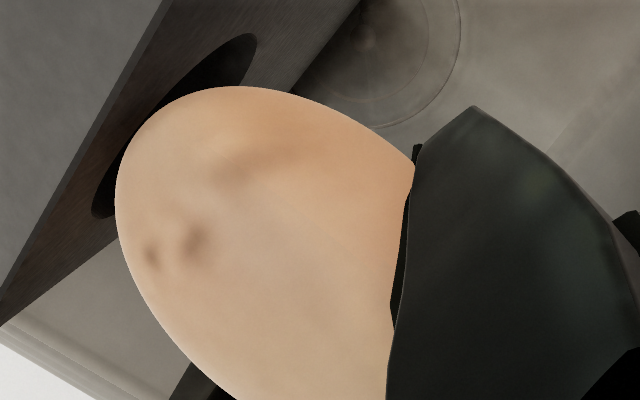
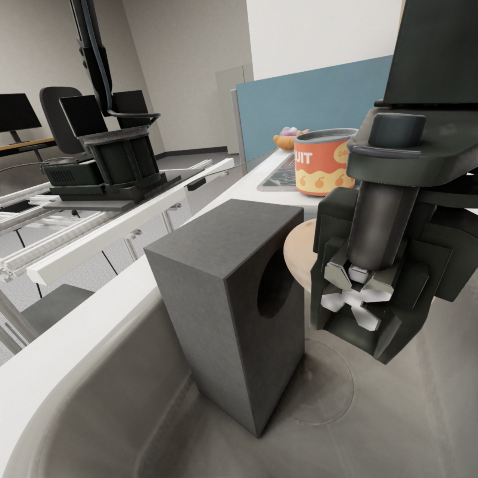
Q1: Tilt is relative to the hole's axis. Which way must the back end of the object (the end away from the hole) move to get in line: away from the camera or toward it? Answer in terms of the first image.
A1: Toward it
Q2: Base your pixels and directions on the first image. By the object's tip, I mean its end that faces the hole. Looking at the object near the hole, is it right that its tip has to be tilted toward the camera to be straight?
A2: No
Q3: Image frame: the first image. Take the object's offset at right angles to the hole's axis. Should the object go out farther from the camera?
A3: Yes
